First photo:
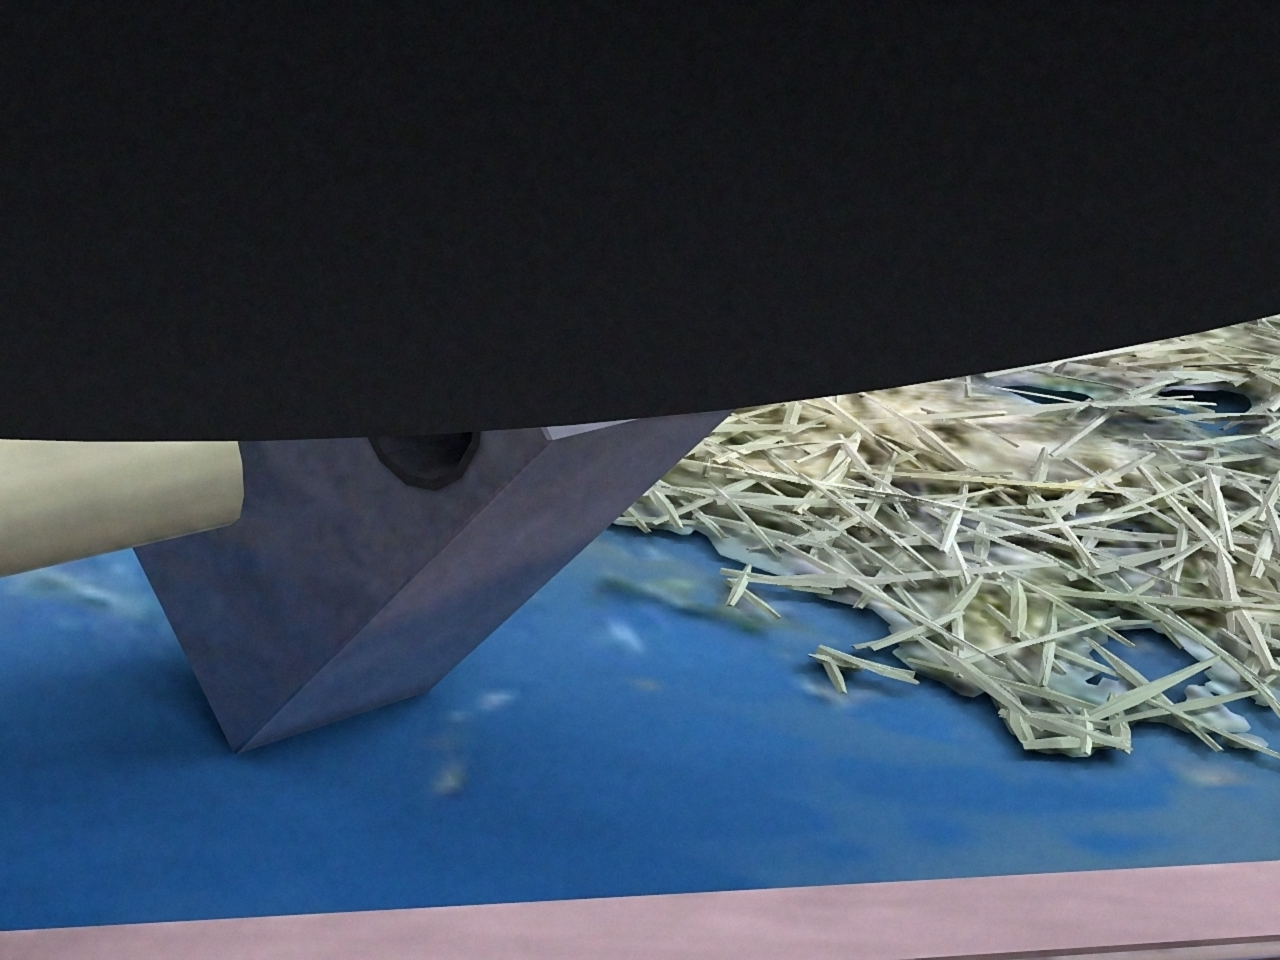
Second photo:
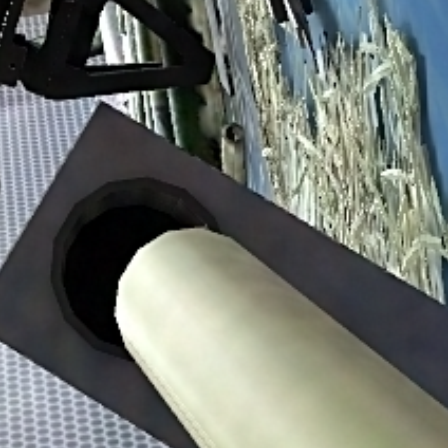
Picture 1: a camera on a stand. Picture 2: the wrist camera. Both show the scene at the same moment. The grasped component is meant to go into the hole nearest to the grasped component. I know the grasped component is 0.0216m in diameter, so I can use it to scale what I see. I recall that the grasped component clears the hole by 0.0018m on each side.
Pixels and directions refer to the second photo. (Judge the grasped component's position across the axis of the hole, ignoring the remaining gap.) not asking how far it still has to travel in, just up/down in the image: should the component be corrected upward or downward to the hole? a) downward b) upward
b
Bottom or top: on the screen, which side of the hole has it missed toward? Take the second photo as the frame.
bottom
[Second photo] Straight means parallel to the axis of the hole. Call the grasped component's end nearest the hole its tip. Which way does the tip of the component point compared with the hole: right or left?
Left
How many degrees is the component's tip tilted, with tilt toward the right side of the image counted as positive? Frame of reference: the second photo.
-10°
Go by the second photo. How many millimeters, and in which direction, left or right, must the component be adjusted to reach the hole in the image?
6.1 mm, left
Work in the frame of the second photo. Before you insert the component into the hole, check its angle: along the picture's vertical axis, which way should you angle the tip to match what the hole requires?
Down
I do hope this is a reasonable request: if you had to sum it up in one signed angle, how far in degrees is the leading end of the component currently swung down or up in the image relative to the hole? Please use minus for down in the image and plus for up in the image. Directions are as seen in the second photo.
+14°
